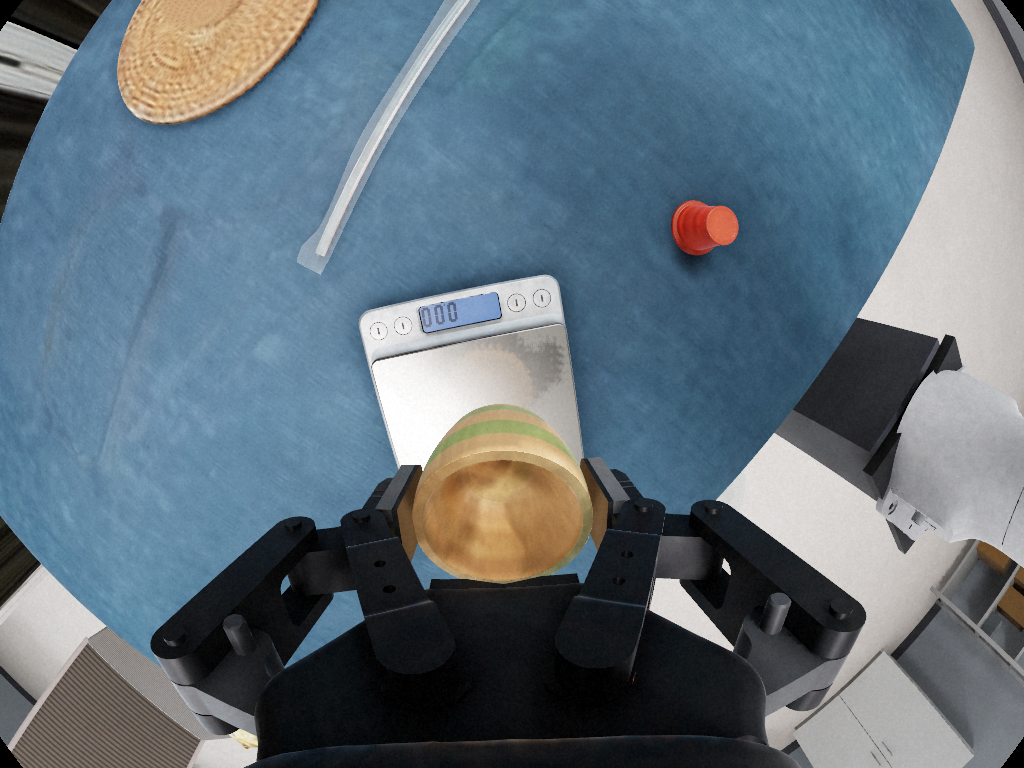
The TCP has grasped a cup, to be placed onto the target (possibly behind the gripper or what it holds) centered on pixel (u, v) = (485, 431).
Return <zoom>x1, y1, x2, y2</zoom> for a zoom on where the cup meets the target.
<zoom>250, 150, 680, 580</zoom>
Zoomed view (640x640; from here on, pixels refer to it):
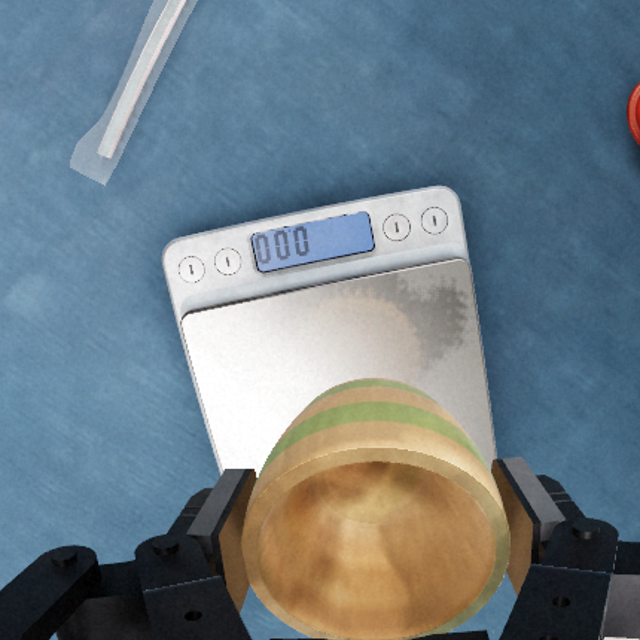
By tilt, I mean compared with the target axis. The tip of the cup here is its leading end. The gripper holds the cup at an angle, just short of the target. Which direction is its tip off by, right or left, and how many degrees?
Right, 4 degrees
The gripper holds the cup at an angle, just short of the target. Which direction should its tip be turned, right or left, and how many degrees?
Left, 4 degrees
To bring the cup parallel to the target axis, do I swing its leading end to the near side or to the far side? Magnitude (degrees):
Far side, 5°
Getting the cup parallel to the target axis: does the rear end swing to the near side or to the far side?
Near side
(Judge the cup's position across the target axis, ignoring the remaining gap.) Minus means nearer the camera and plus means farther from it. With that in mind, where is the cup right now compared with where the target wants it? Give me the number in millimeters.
-7.8 mm
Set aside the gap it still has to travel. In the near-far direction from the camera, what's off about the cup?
It's too near the camera.
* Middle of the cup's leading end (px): [373, 454]
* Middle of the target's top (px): [350, 419]
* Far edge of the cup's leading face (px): [383, 522]
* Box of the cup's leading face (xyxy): [288, 376, 459, 522]
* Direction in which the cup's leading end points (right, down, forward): [-0.04, -0.37, 0.93]
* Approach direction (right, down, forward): [-0.10, -0.28, 0.96]
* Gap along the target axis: 45.8 mm
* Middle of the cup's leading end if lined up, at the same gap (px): [357, 481]
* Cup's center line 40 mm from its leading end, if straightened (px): [387, 532]
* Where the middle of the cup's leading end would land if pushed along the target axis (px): [363, 396]
